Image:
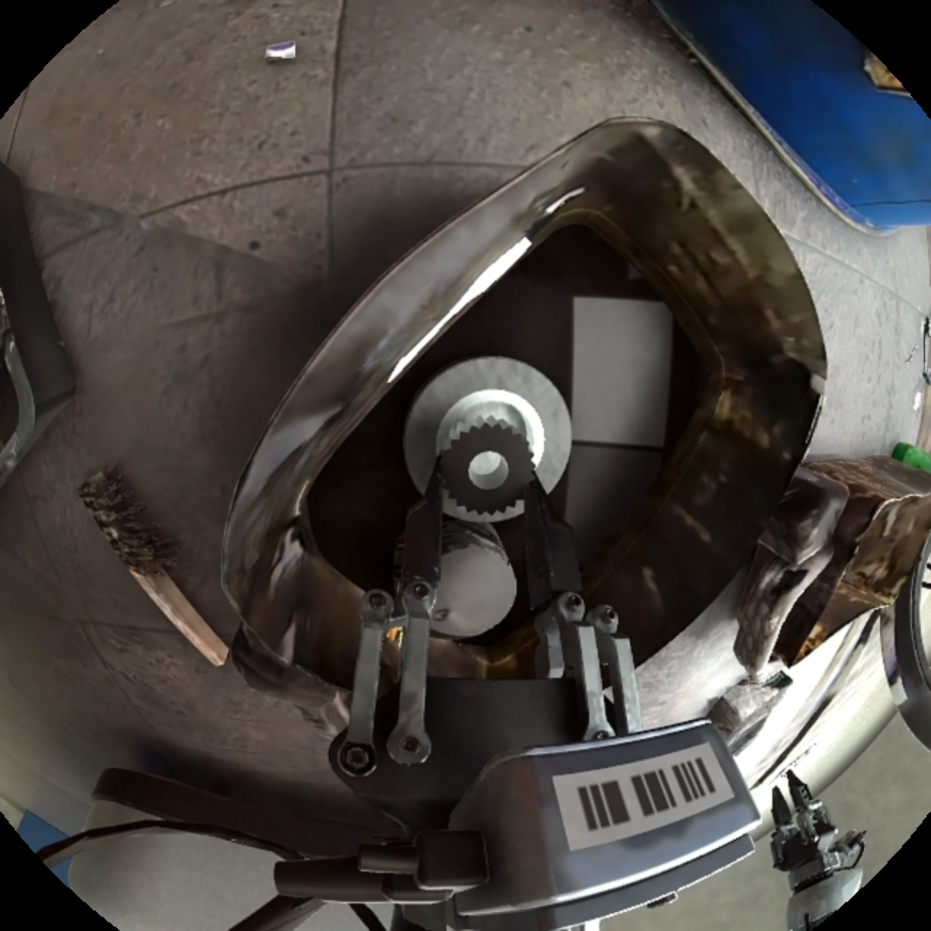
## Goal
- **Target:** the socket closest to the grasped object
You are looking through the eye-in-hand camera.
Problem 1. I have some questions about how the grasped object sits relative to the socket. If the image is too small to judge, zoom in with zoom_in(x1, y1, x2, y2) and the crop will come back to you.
zoom_in(380, 340, 620, 580)
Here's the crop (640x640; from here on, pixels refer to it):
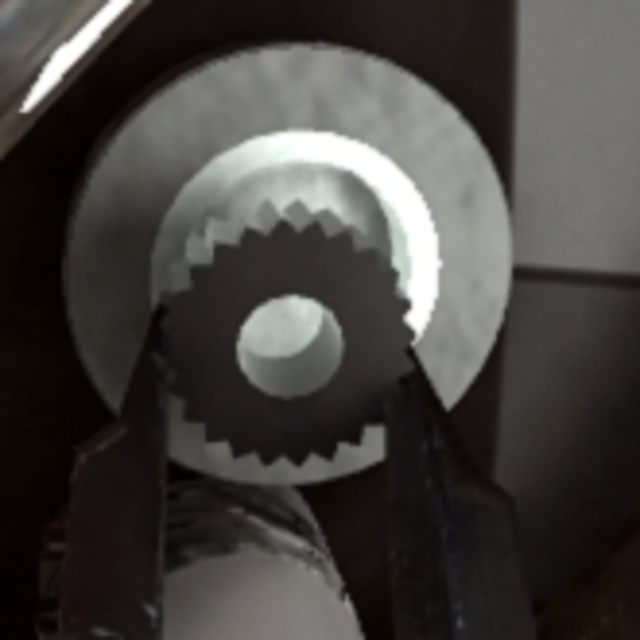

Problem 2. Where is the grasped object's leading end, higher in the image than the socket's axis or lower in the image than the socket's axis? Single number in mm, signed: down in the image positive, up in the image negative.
1

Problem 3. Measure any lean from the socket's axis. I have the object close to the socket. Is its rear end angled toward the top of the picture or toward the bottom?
Top

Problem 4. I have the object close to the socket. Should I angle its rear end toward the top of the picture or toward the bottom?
Bottom

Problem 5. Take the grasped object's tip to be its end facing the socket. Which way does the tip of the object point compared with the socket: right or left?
Right

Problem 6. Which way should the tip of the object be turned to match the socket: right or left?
Left
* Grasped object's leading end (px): (276, 312)
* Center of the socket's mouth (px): (298, 277)
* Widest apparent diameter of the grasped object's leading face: 234 px
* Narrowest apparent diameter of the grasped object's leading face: 224 px
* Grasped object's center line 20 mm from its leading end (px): (290, 346)
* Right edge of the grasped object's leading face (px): (391, 310)
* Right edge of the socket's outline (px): (411, 273)
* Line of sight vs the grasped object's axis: 16 degrees
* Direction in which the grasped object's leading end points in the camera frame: [-0.06, -0.27, 0.96]
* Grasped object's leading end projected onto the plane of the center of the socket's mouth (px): (259, 286)
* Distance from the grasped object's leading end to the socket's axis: 7 mm
